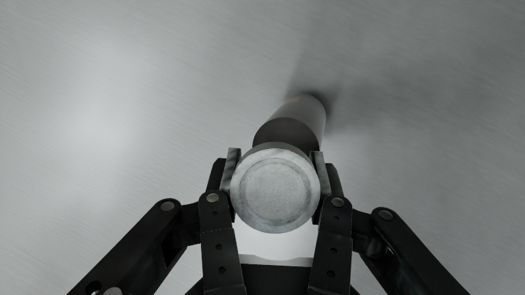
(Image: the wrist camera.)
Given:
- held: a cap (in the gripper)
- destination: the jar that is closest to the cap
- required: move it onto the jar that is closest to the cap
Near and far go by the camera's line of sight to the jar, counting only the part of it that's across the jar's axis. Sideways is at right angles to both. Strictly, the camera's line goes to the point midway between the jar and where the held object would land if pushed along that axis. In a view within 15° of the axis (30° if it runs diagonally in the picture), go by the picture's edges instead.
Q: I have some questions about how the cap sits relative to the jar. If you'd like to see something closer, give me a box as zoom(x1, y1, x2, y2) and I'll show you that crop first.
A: zoom(170, 50, 350, 230)
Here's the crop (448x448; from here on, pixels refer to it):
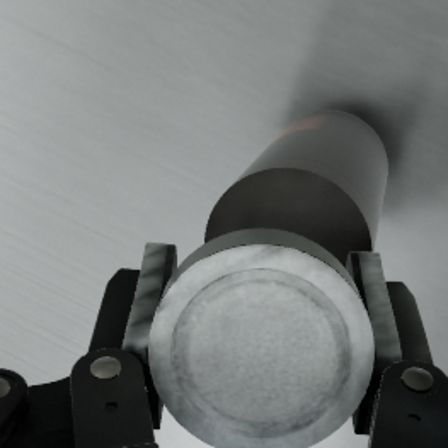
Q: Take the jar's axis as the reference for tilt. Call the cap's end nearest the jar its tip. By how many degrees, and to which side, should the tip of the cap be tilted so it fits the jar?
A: 9° to the right
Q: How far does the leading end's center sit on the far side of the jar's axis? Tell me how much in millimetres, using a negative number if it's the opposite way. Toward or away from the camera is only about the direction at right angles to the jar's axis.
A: 2.8
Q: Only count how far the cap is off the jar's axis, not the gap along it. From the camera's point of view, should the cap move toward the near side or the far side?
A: Toward the near side.
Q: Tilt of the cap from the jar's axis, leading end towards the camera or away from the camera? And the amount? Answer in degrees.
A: 9° away
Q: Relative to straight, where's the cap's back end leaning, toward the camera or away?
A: It's leaning toward the camera.
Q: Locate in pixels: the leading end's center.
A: (260, 329)
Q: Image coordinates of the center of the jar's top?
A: (286, 250)
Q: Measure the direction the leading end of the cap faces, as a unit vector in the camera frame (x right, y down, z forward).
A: [0.03, -0.25, 0.97]
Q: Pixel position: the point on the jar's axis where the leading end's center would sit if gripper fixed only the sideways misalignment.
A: (255, 312)
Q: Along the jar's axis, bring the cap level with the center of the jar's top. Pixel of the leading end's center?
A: (290, 265)
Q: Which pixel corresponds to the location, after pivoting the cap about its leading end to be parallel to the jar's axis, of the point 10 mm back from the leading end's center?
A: (249, 352)
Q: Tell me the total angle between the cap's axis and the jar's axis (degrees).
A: 12
